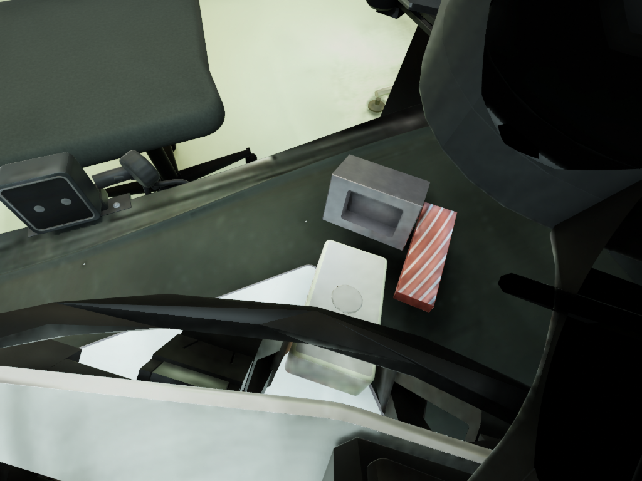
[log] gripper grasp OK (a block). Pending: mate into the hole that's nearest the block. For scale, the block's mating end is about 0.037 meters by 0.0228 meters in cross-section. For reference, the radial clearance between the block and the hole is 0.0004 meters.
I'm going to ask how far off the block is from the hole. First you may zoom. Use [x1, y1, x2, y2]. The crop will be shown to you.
[180, 150, 480, 450]
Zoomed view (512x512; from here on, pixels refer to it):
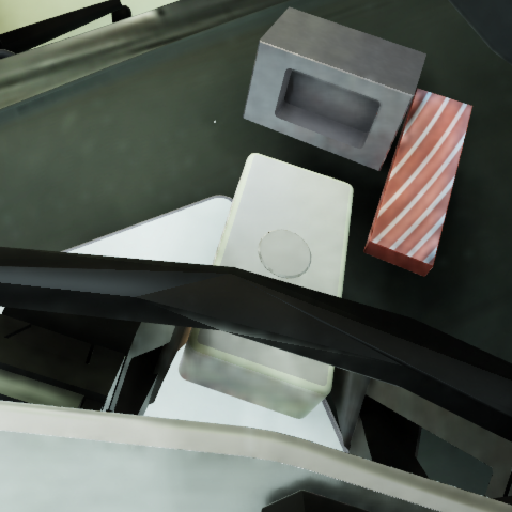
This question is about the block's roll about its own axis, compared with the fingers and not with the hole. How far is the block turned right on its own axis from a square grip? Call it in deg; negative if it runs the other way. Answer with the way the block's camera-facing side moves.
0
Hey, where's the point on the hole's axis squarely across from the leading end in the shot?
(295, 163)
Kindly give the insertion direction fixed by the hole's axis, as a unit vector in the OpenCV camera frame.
[0.38, -0.55, 0.75]
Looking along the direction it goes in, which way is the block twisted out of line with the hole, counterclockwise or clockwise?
It's twisted 5° clockwise out of line.
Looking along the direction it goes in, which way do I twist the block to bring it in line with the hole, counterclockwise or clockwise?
Twist it 5° counterclockwise.
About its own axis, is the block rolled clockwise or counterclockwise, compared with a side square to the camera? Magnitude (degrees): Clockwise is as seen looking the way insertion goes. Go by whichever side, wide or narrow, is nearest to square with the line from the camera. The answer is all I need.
clockwise, 8 degrees
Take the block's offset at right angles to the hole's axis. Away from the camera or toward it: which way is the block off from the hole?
away
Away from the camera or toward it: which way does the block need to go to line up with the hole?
toward
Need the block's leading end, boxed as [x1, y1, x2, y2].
[238, 148, 354, 220]
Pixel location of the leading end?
(294, 185)
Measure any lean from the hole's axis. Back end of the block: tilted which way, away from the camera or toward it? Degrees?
Away from the camera, 6°
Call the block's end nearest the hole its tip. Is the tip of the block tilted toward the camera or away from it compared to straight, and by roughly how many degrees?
Toward the camera, 6°
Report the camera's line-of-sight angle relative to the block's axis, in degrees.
49 degrees
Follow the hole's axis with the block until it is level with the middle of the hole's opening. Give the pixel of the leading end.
(323, 130)
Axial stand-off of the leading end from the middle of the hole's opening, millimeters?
37.4 mm
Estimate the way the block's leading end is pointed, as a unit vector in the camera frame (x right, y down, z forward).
[0.24, -0.69, 0.68]
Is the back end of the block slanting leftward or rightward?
It slants rightward.
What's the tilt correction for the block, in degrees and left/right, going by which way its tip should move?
10° right
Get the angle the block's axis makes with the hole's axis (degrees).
12 degrees
